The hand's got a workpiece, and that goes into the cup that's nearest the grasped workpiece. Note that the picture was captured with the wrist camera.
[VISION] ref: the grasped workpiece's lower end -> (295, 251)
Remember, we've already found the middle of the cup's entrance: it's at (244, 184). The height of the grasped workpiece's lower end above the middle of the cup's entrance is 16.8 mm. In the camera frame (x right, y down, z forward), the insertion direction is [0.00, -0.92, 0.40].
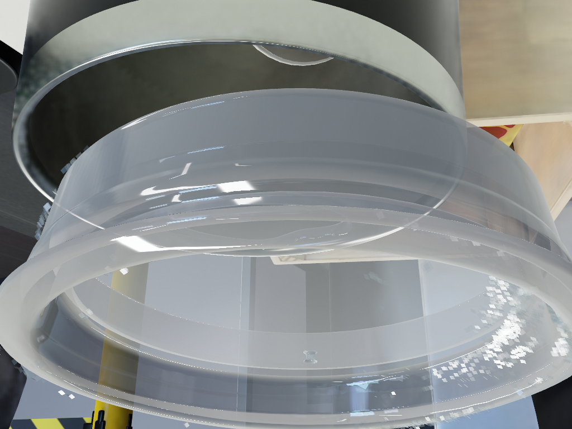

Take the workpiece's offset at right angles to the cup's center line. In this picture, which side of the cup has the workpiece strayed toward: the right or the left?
It has strayed toward the right.
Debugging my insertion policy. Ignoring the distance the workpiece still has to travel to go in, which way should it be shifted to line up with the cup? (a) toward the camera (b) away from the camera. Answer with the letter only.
b
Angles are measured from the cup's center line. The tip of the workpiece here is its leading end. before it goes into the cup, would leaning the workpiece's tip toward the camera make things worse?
no
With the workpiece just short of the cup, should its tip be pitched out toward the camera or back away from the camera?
Out toward the camera
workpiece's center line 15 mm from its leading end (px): (294, 346)
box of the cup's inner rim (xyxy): [23, 47, 457, 253]
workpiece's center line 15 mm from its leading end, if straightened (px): (295, 350)
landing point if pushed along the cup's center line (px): (295, 155)
